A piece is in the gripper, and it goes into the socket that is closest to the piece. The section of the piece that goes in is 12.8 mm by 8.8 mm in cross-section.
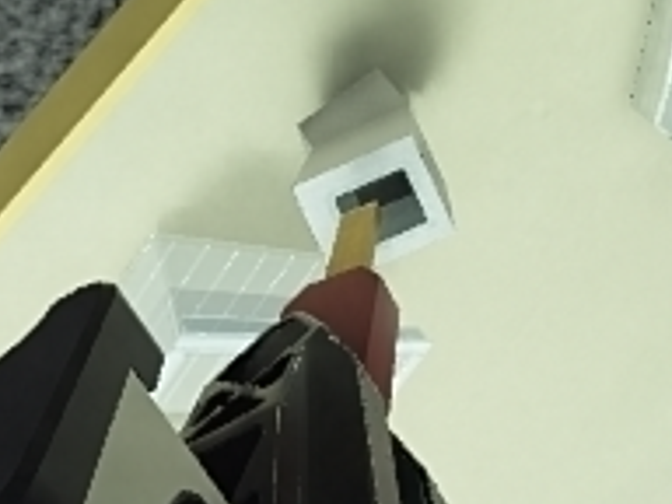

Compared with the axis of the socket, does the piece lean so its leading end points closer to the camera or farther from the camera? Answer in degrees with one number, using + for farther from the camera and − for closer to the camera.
-15
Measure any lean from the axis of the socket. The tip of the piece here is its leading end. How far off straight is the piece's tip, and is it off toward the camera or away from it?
15°, toward the camera
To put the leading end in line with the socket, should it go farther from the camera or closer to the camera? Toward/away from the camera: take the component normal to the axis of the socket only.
farther
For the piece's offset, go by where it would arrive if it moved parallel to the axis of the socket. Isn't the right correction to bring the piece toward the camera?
No
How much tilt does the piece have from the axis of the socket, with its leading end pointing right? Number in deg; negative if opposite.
2
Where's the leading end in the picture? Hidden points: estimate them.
x=362, y=209
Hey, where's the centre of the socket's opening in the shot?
x=381, y=210
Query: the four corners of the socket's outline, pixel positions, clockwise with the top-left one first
x=333, y=198, x=403, y=166, x=429, y=221, x=358, y=252
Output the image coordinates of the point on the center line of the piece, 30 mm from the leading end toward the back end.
x=343, y=298
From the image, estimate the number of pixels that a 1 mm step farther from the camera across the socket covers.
4.2
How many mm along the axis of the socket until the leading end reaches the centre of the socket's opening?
Can't tell exactly at this size: about 0 to 16 mm. A closer look would help.
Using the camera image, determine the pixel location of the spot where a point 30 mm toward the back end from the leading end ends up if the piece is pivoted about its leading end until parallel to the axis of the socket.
x=353, y=259
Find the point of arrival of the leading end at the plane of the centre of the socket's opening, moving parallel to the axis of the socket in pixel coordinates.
x=364, y=197
